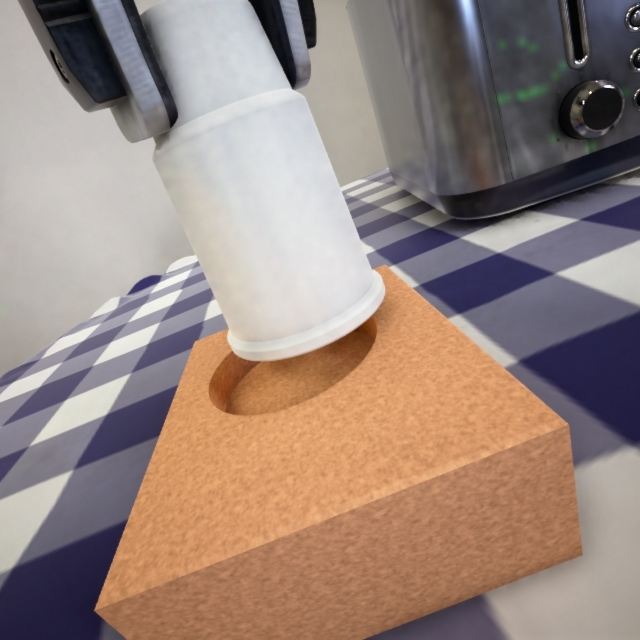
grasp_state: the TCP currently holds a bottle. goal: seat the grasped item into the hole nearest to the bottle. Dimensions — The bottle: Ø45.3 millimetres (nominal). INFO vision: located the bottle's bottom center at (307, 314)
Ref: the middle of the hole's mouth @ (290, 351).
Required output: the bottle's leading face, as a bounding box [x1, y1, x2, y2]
[232, 276, 386, 362]

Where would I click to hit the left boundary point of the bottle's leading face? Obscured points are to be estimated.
(232, 347)

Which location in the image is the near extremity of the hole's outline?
(308, 399)

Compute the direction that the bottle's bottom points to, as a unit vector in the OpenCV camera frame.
[0.35, 0.85, 0.40]

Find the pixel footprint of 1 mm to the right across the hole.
3.6

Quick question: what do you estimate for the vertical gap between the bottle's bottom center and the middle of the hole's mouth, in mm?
7.3

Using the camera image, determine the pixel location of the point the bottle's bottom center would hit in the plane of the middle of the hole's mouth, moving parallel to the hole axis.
(316, 335)

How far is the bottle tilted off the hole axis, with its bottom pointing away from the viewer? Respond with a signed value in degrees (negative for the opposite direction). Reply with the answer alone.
-1

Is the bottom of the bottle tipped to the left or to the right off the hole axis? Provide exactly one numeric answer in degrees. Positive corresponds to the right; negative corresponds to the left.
0

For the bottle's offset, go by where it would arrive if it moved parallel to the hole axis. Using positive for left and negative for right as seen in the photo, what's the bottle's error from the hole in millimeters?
-8.5 mm

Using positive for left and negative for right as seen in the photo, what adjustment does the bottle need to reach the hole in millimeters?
+8.5 mm

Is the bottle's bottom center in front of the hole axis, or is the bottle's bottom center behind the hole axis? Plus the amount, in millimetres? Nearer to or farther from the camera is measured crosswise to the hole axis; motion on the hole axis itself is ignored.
2.6 mm behind

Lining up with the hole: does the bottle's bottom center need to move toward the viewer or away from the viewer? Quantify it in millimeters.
2.6 mm toward
